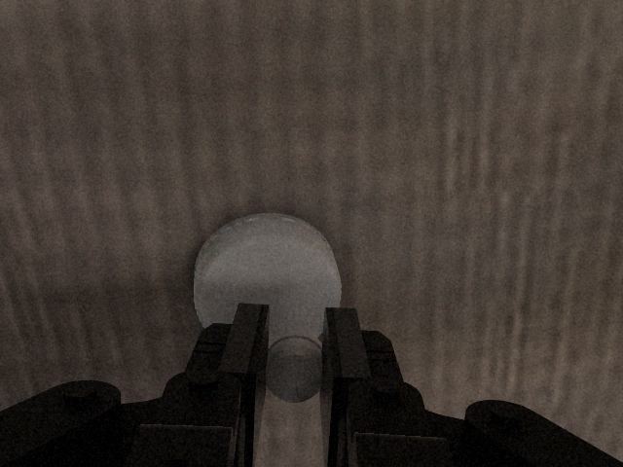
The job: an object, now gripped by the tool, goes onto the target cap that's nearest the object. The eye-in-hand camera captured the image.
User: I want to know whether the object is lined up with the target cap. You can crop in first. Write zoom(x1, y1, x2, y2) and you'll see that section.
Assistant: zoom(150, 130, 480, 460)
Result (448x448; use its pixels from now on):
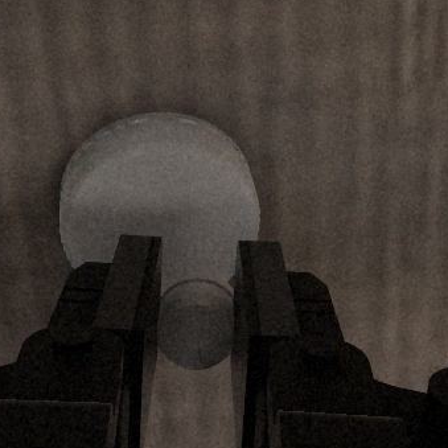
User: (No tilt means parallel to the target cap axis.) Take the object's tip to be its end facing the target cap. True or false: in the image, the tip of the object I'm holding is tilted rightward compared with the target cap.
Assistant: True
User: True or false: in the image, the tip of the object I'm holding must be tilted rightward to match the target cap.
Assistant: False
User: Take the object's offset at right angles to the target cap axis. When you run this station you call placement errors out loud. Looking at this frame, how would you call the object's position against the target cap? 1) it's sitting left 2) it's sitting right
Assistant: 2
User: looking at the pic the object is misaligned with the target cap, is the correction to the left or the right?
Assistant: to the left
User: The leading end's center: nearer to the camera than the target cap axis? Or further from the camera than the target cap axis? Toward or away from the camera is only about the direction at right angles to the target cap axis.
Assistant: Further
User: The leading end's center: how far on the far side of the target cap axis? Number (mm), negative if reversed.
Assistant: 2.7
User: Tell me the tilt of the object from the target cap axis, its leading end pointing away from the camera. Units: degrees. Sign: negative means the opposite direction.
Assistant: 12
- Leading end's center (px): (197, 308)
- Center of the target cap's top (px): (162, 231)
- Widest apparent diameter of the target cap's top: 197 px
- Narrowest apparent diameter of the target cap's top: 163 px
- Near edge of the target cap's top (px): (146, 146)
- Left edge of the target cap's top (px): (63, 249)
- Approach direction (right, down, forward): [-0.14, -0.47, 0.87]
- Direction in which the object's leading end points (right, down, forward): [0.01, -0.30, 0.95]
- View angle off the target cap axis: 34°
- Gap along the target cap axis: 21.0 mm
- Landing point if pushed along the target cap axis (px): (184, 239)
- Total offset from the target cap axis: 4.8 mm
